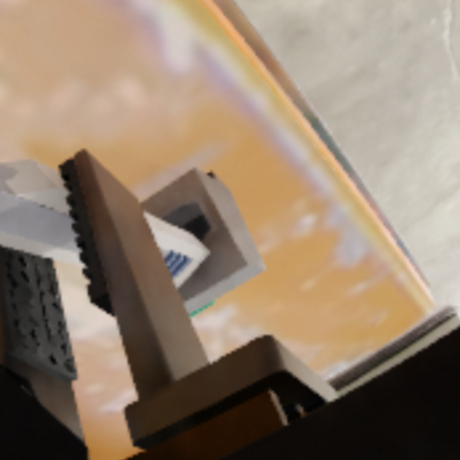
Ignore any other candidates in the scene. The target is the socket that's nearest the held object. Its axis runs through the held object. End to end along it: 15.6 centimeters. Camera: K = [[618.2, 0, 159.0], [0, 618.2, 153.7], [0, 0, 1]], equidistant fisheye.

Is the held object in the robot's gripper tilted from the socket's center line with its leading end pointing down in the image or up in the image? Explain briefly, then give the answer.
Leading end at x=184, y=261
50 mm back along its center line: x=129, y=244
If it were straight, that would be at x=124, y=250
The difference has a component of 7.5 px up in the image
At about 3.31 px/mm, that's 7.5 / 3.31 = 2.3 mm
Its back end leans asin(2.3 / 50) = 3° that way, so its leading end points down in the image
Answer: Down
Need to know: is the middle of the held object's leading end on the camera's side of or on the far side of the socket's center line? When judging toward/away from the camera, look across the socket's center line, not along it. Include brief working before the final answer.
Leading end at x=184, y=261, socket at x=181, y=229
Gap along the axis ≈ 1.1 mm
Pushed straight in, it lands at x=185, y=262
Its miss has a component of 12.2 px towards the camera
Scale that way ≈ 2.45 px/mm
Offset = 12.2 / 2.45 = 5.0 mm
Answer: Camera's side
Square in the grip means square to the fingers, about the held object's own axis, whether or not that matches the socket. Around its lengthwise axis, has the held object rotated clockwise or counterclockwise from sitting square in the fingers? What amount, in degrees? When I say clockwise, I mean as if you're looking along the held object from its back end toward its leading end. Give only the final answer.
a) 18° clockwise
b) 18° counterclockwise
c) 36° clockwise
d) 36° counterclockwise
b
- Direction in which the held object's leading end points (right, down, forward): [0.37, 0.27, 0.89]
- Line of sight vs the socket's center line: 23°
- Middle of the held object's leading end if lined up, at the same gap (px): x=180, y=229
